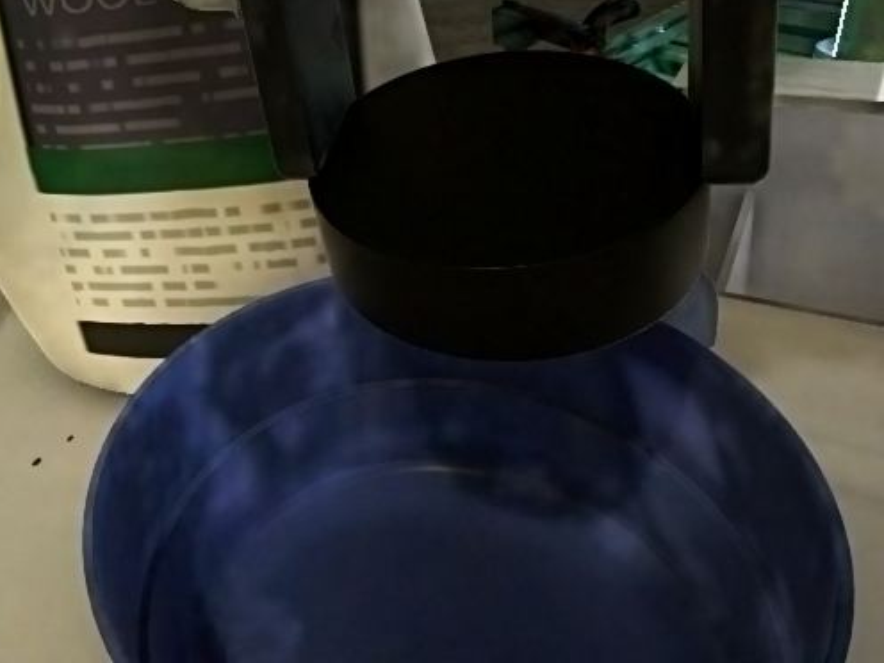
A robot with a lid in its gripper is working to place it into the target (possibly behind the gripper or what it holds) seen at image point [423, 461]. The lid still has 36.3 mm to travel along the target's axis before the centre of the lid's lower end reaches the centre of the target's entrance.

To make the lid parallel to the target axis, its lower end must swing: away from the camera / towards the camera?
Towards
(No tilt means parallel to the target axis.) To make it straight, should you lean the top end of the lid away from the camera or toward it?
away
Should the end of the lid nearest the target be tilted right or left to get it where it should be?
left
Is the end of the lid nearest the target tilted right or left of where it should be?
right
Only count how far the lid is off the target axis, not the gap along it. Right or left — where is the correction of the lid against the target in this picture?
Left
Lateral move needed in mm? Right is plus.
-13 mm
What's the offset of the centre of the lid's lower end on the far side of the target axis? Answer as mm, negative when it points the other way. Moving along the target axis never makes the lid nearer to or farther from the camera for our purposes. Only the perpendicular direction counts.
+7
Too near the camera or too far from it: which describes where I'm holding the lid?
Too far from it.
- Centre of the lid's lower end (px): (503, 229)
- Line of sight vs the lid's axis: 51°
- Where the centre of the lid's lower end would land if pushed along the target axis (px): (511, 428)
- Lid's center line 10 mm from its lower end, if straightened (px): (501, 165)
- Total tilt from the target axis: 8°
